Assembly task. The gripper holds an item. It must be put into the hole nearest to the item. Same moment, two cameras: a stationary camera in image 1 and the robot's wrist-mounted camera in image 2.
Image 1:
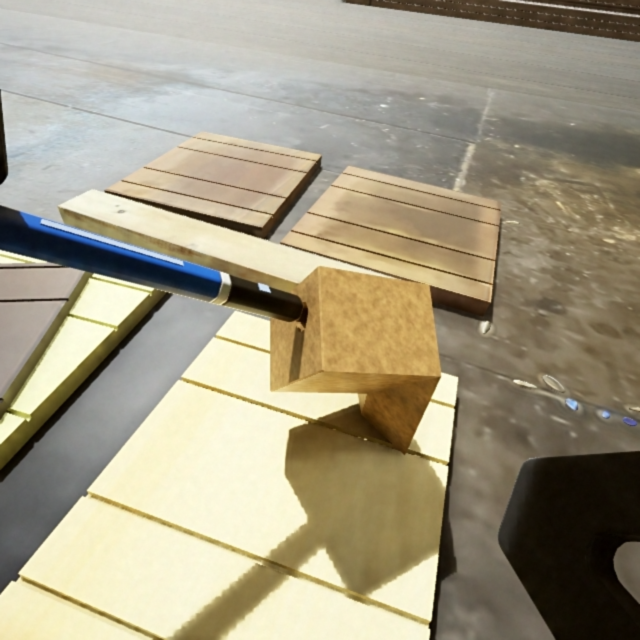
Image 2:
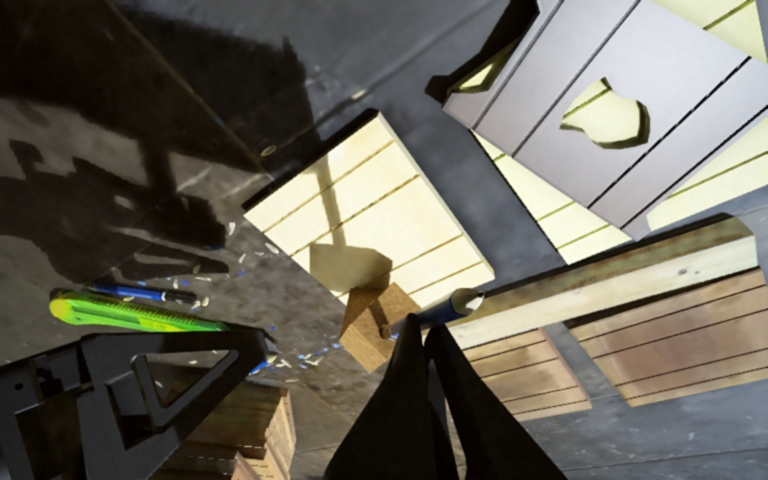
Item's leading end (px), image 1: (298, 310)
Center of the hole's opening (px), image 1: (301, 316)
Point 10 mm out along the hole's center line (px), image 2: (390, 327)
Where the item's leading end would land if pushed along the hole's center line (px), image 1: (301, 310)
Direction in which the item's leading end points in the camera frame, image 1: [0.78, 0.21, 0.59]
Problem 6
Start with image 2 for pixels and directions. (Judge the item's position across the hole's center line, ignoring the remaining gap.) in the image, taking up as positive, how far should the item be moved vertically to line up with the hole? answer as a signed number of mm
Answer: +1.3 mm
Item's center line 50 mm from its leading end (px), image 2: (408, 325)
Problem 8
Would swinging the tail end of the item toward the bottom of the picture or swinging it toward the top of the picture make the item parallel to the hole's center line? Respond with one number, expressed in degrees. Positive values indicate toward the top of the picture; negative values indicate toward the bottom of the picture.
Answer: 12
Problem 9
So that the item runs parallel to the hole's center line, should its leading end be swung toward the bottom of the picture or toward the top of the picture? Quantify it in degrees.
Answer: Down, 12 degrees
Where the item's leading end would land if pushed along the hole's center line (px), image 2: (387, 334)
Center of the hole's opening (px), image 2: (385, 332)
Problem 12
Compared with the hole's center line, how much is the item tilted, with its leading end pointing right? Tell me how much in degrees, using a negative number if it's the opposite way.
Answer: 6
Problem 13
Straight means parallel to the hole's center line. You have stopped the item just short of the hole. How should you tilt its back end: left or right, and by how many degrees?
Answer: Right, 6°
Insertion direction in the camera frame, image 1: [0.90, 0.10, 0.43]
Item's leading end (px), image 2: (388, 334)
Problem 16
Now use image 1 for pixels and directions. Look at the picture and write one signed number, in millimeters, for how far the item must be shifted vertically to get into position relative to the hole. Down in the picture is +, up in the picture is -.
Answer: +1.8 mm
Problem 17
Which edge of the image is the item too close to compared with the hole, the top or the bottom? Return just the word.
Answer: top
